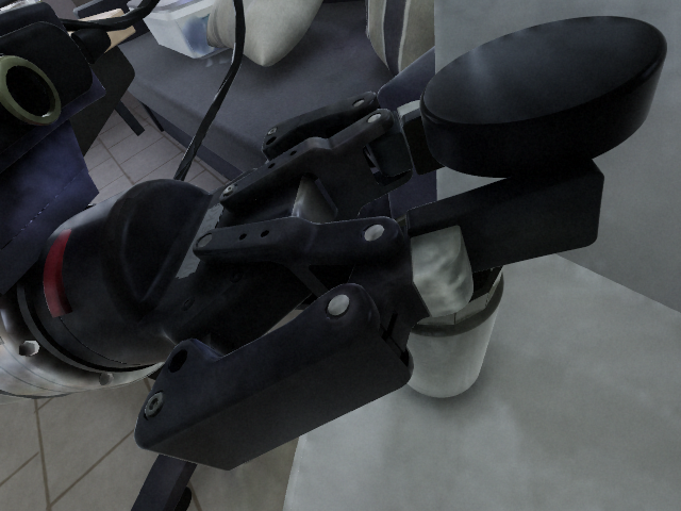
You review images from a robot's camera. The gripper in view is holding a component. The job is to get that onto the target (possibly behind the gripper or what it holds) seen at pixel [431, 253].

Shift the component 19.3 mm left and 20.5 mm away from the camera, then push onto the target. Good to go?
No. That move goes the wrong way. Tilt the component's top 9.2 degrees right and 2.4 degrees towards the camera, pivoting on its lower end. Move the component 19.3 mm left and 20.5 mm towards the camera. Then push it straight on.
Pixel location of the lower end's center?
(522, 118)
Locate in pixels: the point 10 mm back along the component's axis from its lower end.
(523, 76)
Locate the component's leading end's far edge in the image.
(521, 74)
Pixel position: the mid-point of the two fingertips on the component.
(560, 139)
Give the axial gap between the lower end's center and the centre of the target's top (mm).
30.7 mm
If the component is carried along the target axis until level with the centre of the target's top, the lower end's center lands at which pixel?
(503, 207)
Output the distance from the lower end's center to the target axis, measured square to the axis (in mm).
28.2 mm
